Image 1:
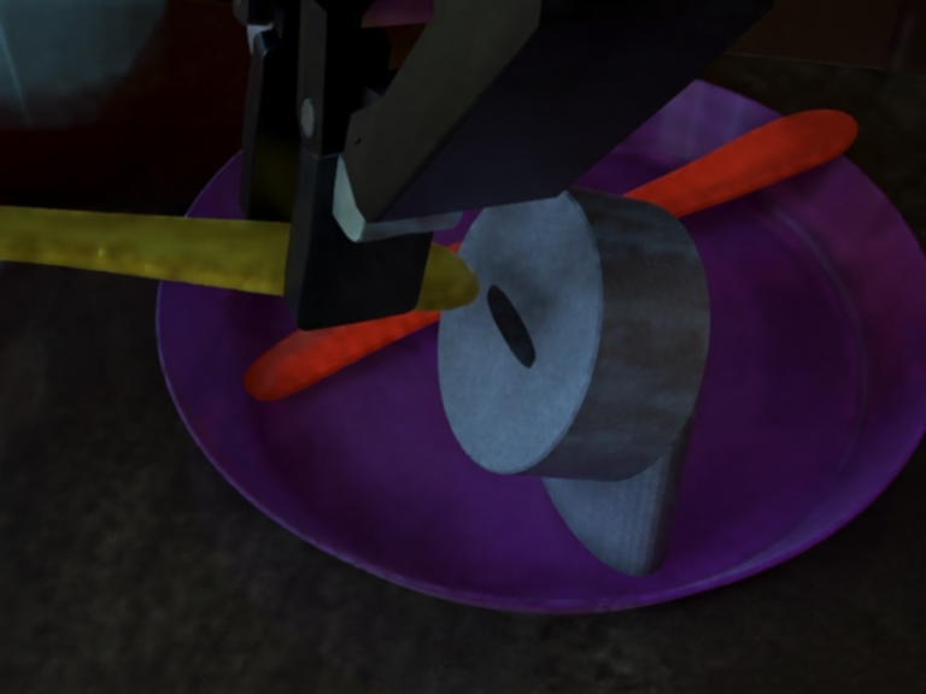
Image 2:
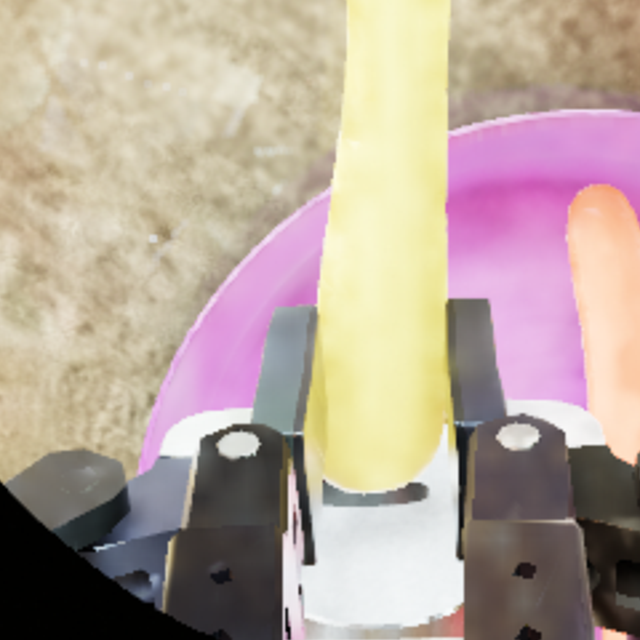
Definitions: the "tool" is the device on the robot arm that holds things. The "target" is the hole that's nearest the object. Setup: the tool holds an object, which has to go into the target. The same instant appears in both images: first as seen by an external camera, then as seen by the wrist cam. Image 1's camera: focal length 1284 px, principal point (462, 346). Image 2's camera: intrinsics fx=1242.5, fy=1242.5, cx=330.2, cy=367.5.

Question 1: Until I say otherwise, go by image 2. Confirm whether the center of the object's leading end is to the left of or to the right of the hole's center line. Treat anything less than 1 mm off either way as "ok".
Right
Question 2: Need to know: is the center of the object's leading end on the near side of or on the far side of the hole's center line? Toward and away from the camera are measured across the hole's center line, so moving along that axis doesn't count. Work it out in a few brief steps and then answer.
Image 2: leading end at (373, 489), hole at (365, 492)
Image 1: leading end at (473, 275), hole at (510, 325)
Let g be the gap along the axis, d the offset away from image 2's camera, and s the offset to the right in image 2
s ≈ 1.3 mm
In image 2 it looks 0.7 mm out along the axis: 0.63 g + 0.77 d = 0.7
In image 1 it looks -8.0 mm across the axis (down is positive): 0.72 d - 0.7 s = -8.0
Solving: g = 13.1 mm, d = -9.8 mm
So: Near side
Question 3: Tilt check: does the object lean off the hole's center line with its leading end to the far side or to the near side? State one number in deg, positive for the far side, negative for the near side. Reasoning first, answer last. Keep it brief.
Leading end at (373, 489)
50 mm back along its center line: (375, 253)
If it were straight, that would be at (400, 264)
The difference has a component of 9.2 px to the far side
At about 4.55 px/mm, that's 9.2 / 4.55 = 2.0 mm
Its tail end leans asin(2.0 / 50) = 2° that way, so its leading end points to the near side
So: -2
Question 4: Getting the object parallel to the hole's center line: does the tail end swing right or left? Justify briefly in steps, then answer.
Leading end at (373, 489)
50 mm back along its center line: (375, 253)
If it were straight, that would be at (400, 264)
The difference has a component of 25.7 px left
At about 7.07 px/mm, that's 25.7 / 7.07 = 3.6 mm
Its tail end leans asin(3.6 / 50) = 4° that way, so its leading end points right
So: Right
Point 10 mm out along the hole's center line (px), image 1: (466, 318)
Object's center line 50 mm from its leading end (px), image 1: (214, 257)
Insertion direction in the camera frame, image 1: [0.86, 0.11, 0.50]
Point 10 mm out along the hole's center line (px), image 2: (369, 457)
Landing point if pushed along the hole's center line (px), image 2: (367, 537)
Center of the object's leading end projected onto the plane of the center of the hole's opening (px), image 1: (533, 285)
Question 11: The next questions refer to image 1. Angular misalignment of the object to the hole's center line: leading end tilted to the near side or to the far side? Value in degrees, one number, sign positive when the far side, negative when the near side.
1
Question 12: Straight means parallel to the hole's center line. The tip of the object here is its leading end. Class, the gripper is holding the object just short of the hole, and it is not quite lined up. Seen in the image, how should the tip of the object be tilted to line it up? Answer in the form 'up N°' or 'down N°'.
down 5°
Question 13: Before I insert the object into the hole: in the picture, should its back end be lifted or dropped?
Lifted
